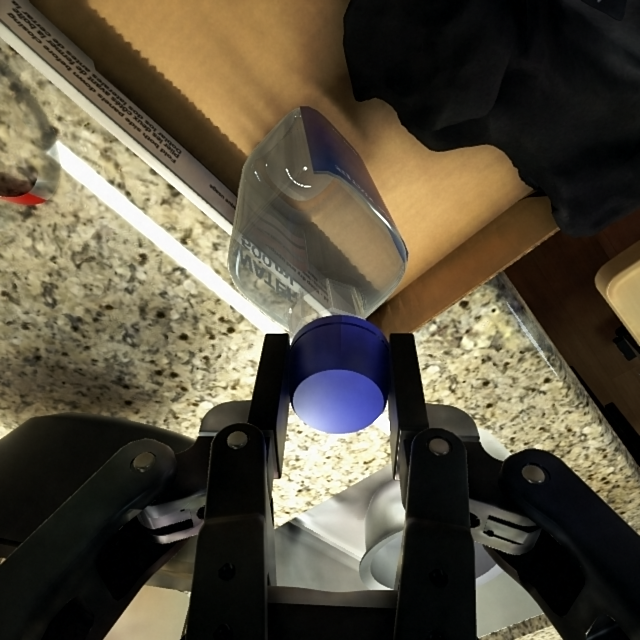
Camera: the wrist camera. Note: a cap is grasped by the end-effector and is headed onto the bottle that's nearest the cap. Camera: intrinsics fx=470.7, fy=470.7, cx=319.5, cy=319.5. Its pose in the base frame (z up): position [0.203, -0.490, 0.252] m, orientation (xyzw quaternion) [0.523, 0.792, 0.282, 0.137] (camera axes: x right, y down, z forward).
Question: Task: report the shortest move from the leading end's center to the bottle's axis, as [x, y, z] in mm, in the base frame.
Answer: [-0.7, -3.1, 0.0]

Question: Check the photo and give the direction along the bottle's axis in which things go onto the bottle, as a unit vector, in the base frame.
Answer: [0.00, 0.00, -1.00]

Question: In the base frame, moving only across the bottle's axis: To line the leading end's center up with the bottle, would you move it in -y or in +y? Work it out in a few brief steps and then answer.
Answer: Move right ≈ -2.2 mm, along [-0.54, 0.84, 0.00]
Move away from the camera ≈ -2.2 mm, along [0.84, 0.54, 0.00]
y: -2.2 × 0.84 + -2.2 × 0.54 = -3.0 mm
Final answer: -y

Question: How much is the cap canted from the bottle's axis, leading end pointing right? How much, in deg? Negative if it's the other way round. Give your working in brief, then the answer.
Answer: Leading end at [339, 354]
20 mm back along its center line: [337, 399]
If it were straight, that would be at [347, 400]
The difference has a component of 9.4 px left
At about 3.58 px/mm, that's 9.4 / 3.58 = 2.6 mm
Its tail end leans asin(2.6 / 20) = 7° that way, so its leading end points right
Final answer: 7

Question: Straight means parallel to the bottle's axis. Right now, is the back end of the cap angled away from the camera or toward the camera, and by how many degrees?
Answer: Toward the camera, 2 degrees

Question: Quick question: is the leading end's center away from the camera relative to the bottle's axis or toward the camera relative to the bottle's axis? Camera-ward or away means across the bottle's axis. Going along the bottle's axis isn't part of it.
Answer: Away

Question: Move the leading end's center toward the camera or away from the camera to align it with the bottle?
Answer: Toward

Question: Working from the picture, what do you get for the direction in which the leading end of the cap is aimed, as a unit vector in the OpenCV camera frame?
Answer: [0.06, -0.58, 0.81]

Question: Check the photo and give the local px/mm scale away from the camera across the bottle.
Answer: 2.4

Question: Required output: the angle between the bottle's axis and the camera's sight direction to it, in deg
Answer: 39°

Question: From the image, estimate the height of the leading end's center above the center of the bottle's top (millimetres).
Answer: 4.3 mm

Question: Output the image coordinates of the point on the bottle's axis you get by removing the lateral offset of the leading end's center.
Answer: [331, 350]

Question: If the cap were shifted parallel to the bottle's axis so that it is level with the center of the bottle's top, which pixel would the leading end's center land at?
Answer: [338, 345]

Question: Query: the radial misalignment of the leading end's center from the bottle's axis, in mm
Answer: 3.1 mm
